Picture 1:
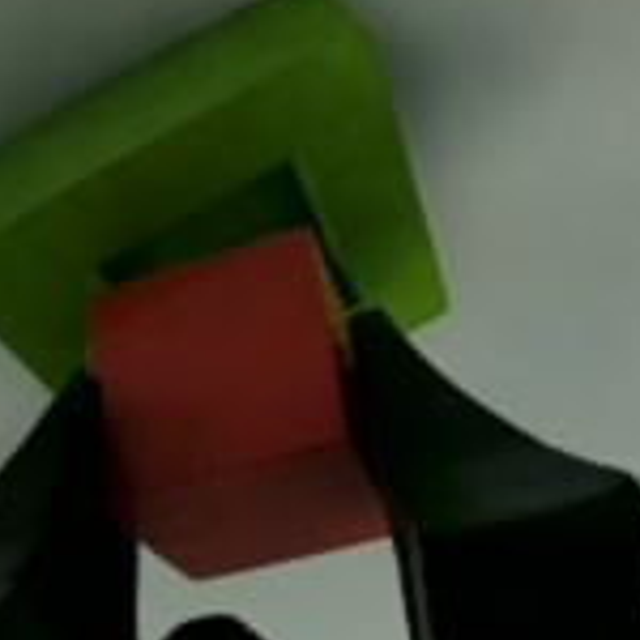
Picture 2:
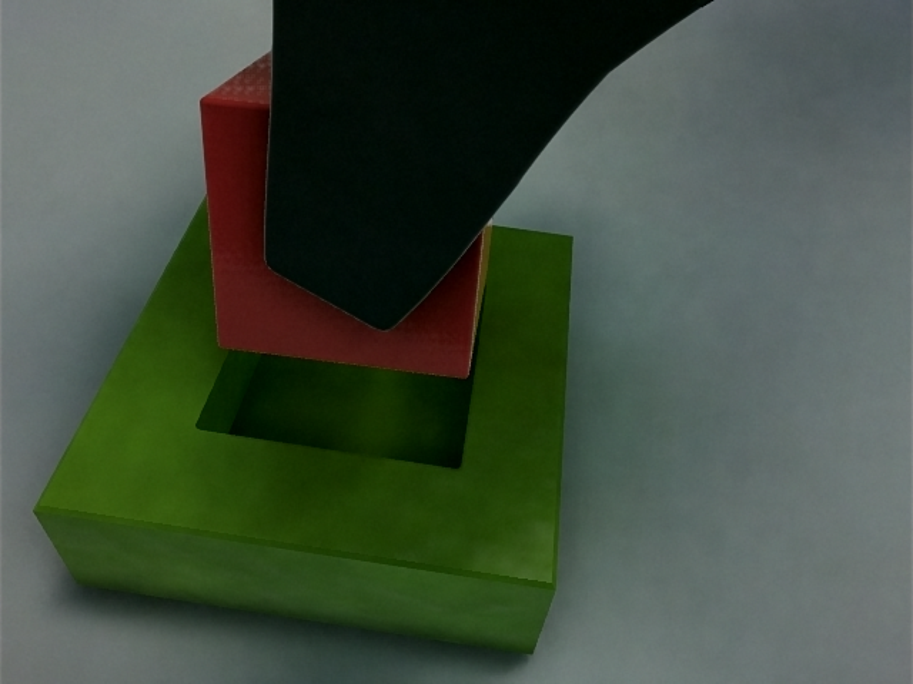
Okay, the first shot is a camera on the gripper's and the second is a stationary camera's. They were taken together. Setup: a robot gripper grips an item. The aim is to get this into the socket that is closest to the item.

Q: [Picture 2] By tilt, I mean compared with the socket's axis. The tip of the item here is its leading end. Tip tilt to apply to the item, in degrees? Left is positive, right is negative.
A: -1.8°

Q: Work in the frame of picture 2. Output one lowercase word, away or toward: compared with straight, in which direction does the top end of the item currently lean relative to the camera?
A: away

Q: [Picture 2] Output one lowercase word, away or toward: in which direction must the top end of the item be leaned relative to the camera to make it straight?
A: toward

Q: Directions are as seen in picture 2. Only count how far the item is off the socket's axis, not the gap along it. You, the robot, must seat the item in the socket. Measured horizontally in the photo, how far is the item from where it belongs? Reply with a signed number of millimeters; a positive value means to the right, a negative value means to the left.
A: +3 mm

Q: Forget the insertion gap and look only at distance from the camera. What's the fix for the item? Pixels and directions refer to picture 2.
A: Move it toward the camera.
